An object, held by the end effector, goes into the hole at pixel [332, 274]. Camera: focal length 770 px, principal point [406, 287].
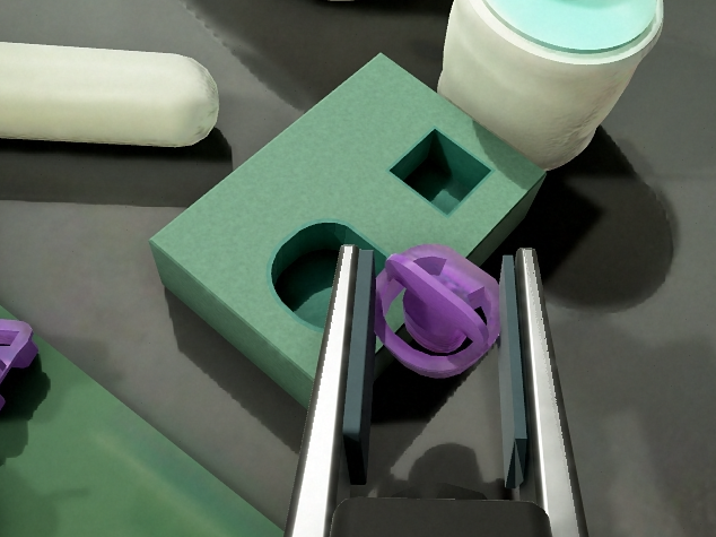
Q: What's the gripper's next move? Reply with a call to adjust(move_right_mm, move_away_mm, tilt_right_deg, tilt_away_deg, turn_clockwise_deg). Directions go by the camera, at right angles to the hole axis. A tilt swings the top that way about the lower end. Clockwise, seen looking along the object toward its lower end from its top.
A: adjust(-26.6, 12.5, 8, 6, 0)
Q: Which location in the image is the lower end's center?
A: [435, 323]
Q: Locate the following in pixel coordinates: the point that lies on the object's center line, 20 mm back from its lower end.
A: [437, 289]
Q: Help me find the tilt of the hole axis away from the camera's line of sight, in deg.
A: 28°
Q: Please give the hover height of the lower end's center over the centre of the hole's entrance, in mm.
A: 11.8 mm
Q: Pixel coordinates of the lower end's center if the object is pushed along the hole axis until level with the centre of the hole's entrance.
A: [427, 343]
